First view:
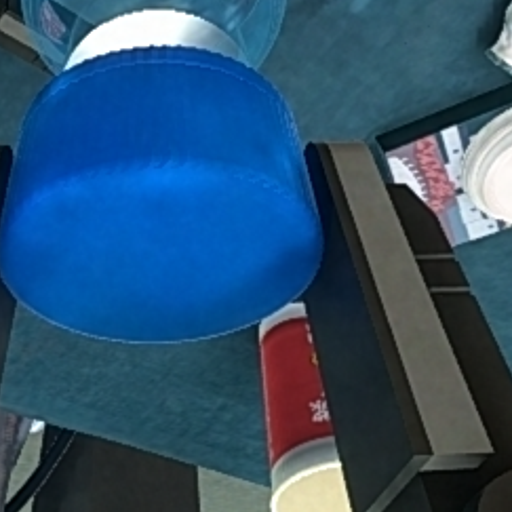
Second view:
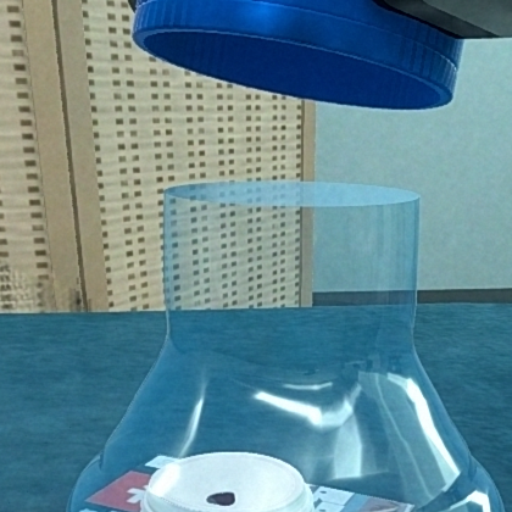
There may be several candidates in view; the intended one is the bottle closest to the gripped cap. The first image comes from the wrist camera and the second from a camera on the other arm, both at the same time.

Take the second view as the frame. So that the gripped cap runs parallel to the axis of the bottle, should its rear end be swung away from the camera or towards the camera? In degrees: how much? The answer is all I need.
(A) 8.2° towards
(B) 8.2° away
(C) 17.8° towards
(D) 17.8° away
A

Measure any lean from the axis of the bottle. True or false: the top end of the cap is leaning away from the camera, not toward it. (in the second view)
True
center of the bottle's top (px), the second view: [292, 190]
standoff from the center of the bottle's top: 14.5 mm
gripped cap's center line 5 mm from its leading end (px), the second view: [299, 33]
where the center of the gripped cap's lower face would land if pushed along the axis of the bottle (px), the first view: [157, 100]
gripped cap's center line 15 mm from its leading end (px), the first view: [161, 238]
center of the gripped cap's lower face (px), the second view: [292, 74]

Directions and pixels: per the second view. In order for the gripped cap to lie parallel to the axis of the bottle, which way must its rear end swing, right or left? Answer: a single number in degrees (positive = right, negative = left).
-9.4

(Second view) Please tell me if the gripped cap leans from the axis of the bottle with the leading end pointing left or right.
left
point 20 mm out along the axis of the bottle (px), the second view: [294, 27]
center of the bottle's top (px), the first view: [158, 101]

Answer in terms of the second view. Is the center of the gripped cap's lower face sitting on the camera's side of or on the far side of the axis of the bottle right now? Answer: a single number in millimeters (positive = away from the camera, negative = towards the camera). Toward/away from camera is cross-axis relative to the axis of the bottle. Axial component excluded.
-0.3
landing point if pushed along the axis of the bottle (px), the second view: [291, 191]
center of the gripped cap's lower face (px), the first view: [159, 150]
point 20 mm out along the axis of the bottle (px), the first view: [160, 175]
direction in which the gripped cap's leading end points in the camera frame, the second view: [-0.18, 0.97, 0.17]
